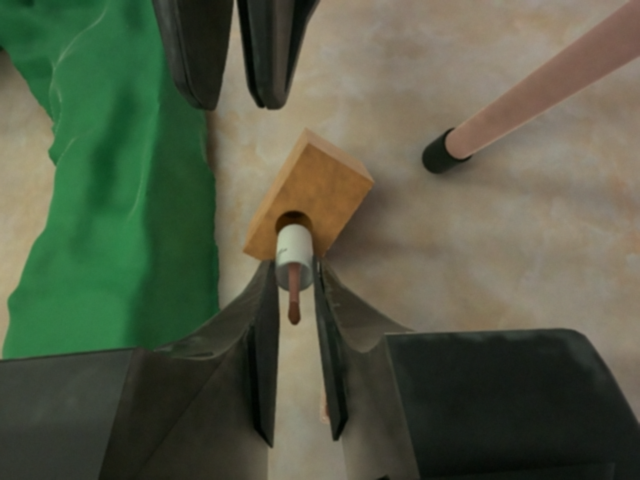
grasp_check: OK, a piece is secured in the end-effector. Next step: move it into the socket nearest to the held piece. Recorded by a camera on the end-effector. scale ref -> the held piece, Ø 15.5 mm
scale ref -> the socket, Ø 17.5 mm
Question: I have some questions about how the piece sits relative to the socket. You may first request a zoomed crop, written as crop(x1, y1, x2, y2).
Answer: crop(200, 190, 350, 340)
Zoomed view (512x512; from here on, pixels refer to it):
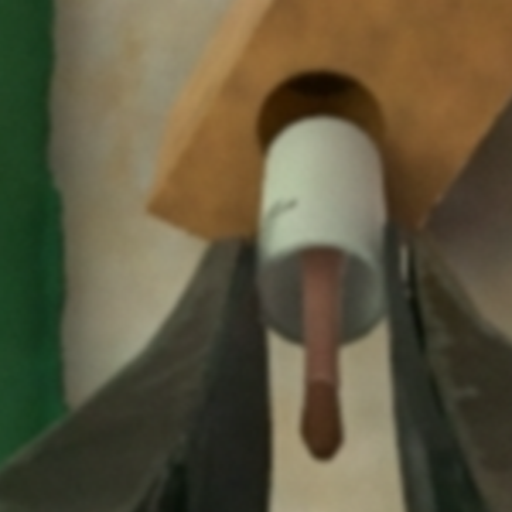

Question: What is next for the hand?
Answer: Move the piece 5 mm toward the camera. Then push it straight in.
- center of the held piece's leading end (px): x=323, y=166
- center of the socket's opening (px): x=320, y=129
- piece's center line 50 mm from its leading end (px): x=321, y=400
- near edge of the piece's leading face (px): x=322, y=115
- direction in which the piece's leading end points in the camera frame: [-0.06, -0.47, 0.88]
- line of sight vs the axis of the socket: 26°
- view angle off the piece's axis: 28°
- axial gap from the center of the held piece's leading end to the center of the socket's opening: 2 mm
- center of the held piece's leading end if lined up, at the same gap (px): x=321, y=136
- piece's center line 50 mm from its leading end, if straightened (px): x=327, y=396
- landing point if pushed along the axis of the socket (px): x=323, y=159
